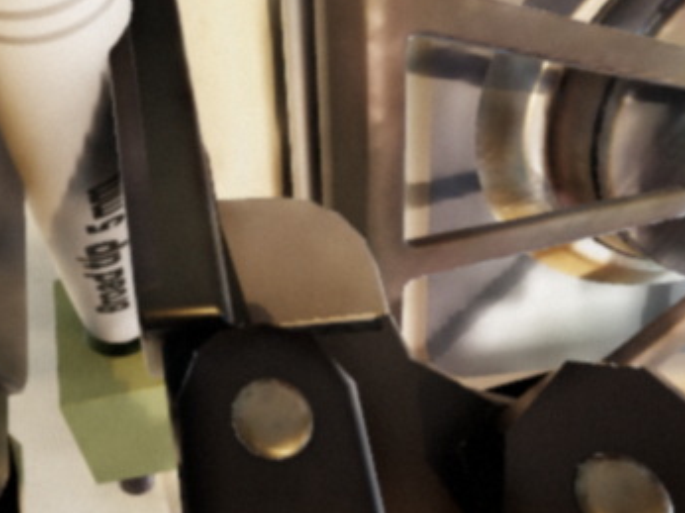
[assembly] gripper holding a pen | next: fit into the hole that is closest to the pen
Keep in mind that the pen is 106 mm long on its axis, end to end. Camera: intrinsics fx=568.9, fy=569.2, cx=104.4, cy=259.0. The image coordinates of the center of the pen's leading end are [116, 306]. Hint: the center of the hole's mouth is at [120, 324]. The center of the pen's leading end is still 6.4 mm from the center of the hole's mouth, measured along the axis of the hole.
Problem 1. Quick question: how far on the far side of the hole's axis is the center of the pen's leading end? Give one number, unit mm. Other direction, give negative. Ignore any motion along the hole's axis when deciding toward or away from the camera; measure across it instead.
0.5

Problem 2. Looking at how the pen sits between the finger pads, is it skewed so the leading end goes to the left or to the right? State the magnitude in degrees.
0°

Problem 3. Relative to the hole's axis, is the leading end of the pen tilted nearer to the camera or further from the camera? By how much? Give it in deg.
further, 23°

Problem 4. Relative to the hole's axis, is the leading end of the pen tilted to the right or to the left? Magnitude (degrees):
0°

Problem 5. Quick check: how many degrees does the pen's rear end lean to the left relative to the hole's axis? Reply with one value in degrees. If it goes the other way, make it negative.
0

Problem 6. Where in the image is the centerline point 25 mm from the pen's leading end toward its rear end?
[106, 267]

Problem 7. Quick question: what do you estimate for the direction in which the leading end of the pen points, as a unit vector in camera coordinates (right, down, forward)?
[0.10, 0.39, 0.92]

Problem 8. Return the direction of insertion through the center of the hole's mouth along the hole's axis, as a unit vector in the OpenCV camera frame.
[0.20, 0.70, 0.69]

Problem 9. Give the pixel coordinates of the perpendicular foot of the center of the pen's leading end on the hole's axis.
[115, 308]

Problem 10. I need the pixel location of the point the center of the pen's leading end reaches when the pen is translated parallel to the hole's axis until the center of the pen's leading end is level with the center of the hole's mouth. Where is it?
[121, 322]

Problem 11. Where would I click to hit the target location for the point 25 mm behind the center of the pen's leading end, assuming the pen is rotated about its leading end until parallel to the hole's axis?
[94, 229]

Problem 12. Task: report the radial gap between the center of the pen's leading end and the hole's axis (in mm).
0.7 mm
